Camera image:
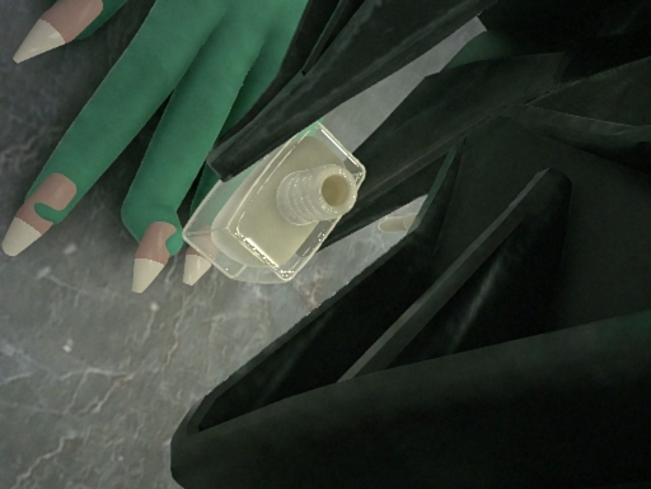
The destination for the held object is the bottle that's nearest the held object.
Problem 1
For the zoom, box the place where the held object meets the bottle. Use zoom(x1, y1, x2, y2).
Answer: zoom(300, 110, 480, 290)
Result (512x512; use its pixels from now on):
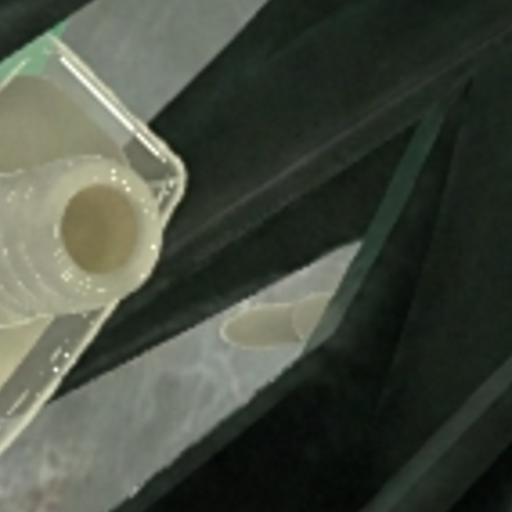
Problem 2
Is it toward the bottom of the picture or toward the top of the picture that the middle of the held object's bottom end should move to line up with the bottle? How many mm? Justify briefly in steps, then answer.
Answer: Leading end at (233, 330), bottle at (103, 229)
Gap along the axis ≈ 1.5 mm
Pushed straight in, it lands at (221, 332)
Its miss has a component of 123.3 px toward the bottom of the picture
Scale that way ≈ 13.46 px/mm
Offset = 123.3 / 13.46 = 9.2 mm
=> Up, 9.2 mm
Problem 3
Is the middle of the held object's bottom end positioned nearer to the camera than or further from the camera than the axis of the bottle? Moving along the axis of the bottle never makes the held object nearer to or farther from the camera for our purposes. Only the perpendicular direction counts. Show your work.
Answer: Leading end at (233, 330), bottle at (103, 229)
Gap along the axis ≈ 1.5 mm
Pushed straight in, it lands at (221, 332)
Its miss has a component of 97.9 px further from the camera
Scale that way ≈ 10.92 px/mm
Offset = 97.9 / 10.92 = 9.0 mm
=> Further
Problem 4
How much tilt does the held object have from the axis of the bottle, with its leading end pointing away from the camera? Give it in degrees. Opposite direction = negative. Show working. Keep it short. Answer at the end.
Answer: If it were straight, the held object would be seen about 37° from end-on
It's seen about 34° from end-on
Its rear end leans 37 - 34 = 3° nearer to the camera, so its leading end points further from the camera
=> 3
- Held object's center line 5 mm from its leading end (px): (271, 326)
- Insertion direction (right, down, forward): [-0.54, 0.07, 0.84]
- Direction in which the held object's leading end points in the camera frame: [-0.48, 0.05, 0.87]
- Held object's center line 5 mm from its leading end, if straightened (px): (275, 324)
